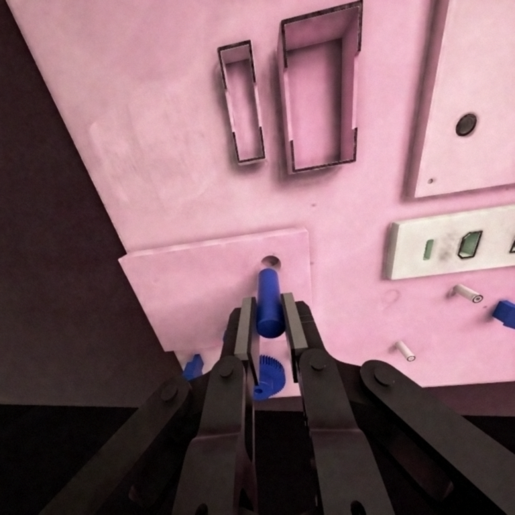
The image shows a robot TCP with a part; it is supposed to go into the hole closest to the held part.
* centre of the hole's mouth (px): (270, 265)
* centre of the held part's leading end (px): (267, 276)
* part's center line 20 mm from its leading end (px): (268, 293)
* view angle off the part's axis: 33.9°
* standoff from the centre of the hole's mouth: 7 mm
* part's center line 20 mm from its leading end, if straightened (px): (268, 291)
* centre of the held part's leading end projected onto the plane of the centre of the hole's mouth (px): (267, 271)
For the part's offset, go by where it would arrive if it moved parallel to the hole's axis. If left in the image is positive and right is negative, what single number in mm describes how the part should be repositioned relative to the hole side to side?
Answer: -3 mm
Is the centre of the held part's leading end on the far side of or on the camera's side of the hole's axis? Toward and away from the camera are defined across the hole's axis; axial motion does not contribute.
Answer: far side
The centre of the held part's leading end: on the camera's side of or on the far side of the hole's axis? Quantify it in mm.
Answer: 6 mm to the far side
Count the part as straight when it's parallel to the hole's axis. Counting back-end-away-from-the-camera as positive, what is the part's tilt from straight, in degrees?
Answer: 4.5 degrees
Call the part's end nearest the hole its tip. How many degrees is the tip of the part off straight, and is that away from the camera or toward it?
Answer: 4.5°, toward the camera
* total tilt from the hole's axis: 4.6°
